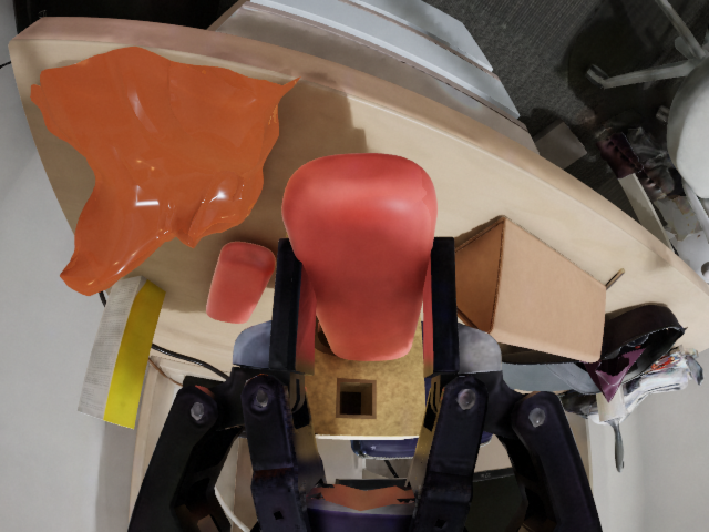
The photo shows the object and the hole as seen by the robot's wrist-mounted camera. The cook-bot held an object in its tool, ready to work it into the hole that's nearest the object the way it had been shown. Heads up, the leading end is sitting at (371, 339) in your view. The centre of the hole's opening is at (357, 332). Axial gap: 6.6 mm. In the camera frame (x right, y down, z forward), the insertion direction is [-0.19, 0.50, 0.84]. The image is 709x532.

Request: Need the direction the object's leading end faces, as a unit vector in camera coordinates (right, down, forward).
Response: [0.07, 0.52, 0.85]
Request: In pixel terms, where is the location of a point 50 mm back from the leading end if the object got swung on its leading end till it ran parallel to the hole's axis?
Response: (402, 297)
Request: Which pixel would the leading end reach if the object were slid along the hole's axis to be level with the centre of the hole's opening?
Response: (368, 343)
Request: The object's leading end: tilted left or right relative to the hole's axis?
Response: Right
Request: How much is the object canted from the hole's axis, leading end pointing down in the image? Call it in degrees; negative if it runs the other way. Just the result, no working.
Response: 1
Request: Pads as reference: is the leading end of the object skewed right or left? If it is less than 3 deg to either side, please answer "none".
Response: none
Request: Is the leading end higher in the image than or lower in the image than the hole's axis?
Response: Lower
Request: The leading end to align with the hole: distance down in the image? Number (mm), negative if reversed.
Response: -6
